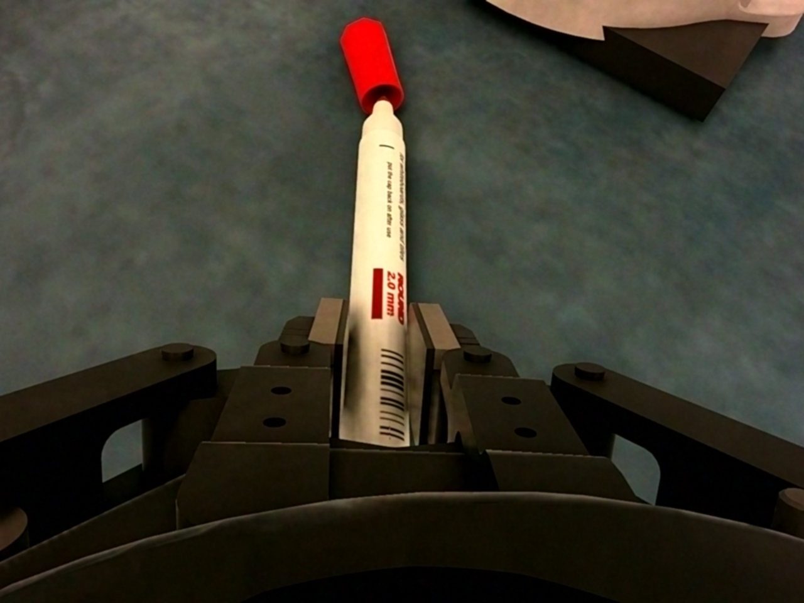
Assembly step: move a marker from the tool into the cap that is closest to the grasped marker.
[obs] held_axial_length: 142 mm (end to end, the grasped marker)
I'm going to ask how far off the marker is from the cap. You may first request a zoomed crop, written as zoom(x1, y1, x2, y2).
zoom(310, 60, 440, 190)
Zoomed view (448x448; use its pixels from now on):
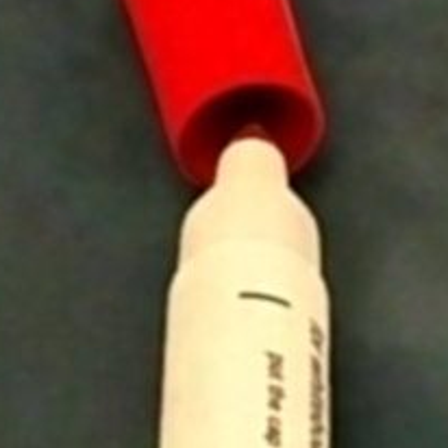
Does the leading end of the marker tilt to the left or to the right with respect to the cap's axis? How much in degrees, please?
11 degrees right
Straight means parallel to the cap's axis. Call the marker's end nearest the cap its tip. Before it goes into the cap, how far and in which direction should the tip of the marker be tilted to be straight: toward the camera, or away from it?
12° toward the camera
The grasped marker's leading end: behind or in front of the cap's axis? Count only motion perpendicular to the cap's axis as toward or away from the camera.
In front
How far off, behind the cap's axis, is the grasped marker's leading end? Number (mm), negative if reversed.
-2
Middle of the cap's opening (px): (248, 137)
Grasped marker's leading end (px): (252, 130)
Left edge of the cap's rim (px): (185, 158)
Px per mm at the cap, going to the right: 10.1
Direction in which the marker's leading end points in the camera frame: [0.00, -0.80, 0.61]
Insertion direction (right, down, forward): [-0.23, -0.86, 0.45]
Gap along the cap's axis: 2 mm
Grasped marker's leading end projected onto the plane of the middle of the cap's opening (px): (249, 119)
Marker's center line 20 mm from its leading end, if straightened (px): (299, 282)
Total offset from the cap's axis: 2 mm
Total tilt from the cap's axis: 16 degrees
